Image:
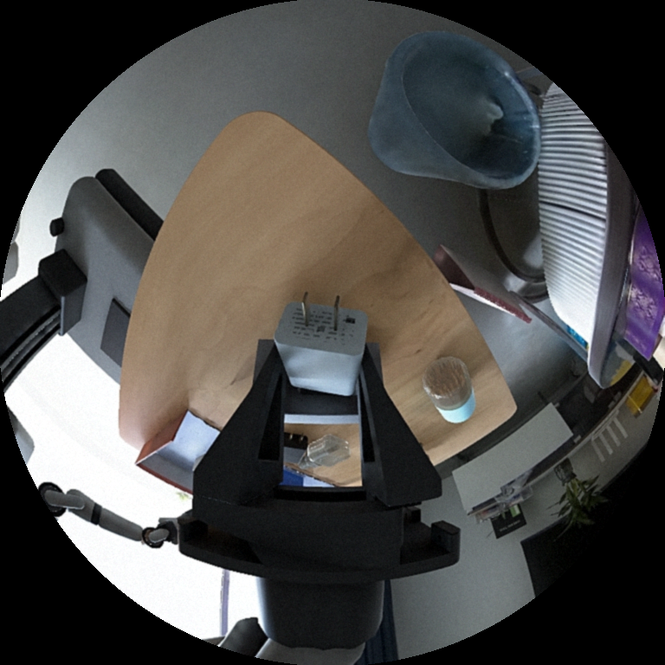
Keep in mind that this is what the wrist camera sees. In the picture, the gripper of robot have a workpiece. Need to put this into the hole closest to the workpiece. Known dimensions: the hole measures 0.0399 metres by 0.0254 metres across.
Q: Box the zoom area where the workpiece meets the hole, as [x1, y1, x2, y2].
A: [200, 270, 370, 440]
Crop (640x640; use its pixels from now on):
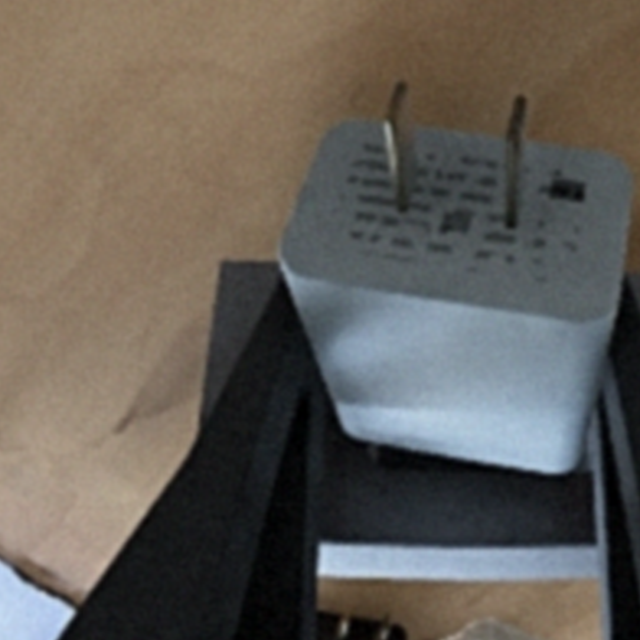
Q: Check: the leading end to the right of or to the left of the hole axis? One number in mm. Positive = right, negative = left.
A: -3.2
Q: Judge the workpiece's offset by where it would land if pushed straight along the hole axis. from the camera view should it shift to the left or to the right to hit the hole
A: to the right
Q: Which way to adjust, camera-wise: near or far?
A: Far.
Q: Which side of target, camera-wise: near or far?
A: Near.
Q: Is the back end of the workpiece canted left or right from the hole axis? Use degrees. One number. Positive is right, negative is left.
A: -6
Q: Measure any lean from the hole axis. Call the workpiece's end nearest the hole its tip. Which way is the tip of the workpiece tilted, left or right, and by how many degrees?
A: Right, 6 degrees
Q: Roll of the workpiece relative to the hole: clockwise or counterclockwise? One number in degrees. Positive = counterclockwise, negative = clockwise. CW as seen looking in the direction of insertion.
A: -11
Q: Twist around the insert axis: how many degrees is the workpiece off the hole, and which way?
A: 11°, clockwise
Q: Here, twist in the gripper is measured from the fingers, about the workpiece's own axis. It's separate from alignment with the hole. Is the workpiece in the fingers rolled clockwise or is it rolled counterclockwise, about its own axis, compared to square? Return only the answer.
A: clockwise
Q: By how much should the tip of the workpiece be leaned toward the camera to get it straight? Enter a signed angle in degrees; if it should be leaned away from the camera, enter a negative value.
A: -4°
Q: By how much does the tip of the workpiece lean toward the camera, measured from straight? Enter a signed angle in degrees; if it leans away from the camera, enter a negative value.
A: 4°
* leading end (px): [470, 389]
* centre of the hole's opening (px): [488, 399]
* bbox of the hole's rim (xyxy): [366, 327, 609, 471]
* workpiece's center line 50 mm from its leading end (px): [458, 198]
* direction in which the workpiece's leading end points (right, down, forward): [0.00, 0.58, 0.81]
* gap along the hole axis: 5.5 mm
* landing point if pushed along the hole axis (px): [468, 400]
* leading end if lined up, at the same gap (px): [490, 388]
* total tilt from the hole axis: 7°
